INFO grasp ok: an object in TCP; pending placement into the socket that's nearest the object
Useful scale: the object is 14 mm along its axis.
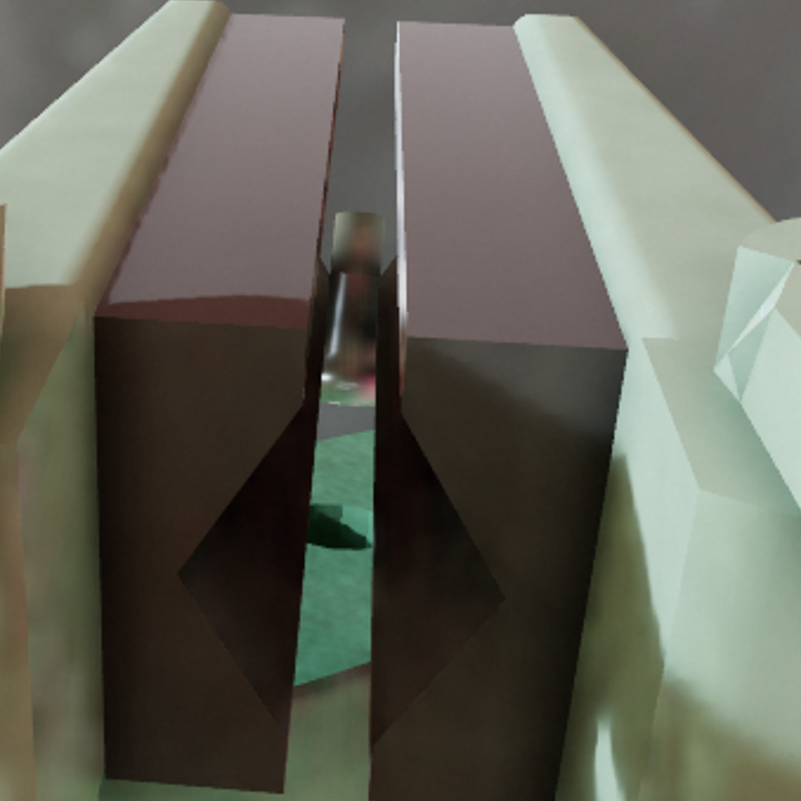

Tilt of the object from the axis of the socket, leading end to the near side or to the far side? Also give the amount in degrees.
Near side, 21.0°
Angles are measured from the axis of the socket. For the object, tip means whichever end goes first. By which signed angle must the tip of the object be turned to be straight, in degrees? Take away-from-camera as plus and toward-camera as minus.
+21.0°
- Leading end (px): (345, 404)
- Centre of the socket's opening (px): (337, 526)
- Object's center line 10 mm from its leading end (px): (356, 264)
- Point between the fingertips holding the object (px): (360, 184)
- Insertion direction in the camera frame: [-0.06, 0.95, 0.30]
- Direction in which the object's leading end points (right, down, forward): [-0.09, 0.99, -0.07]
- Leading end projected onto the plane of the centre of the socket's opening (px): (334, 526)
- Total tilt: 21.0°
